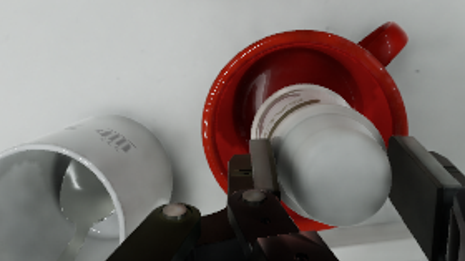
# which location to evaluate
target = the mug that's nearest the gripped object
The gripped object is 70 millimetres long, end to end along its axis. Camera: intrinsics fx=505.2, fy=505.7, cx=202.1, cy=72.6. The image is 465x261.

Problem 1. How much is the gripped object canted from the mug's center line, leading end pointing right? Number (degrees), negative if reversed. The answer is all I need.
-6

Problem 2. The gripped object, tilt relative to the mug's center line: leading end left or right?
Left

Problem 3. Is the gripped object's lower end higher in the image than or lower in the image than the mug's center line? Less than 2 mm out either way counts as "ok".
ok
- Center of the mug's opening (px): (301, 132)
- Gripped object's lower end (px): (304, 137)
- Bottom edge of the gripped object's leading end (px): (304, 191)
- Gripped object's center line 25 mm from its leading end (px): (315, 148)
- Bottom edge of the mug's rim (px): (301, 224)
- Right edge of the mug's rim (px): (398, 134)
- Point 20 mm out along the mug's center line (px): (304, 140)
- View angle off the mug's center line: 9°
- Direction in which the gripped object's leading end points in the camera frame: [0.05, -0.04, 1.00]

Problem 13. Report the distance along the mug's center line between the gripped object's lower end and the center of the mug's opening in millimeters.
Unclear when looking along the axis: about 8 to 33 mm. A side view would help.
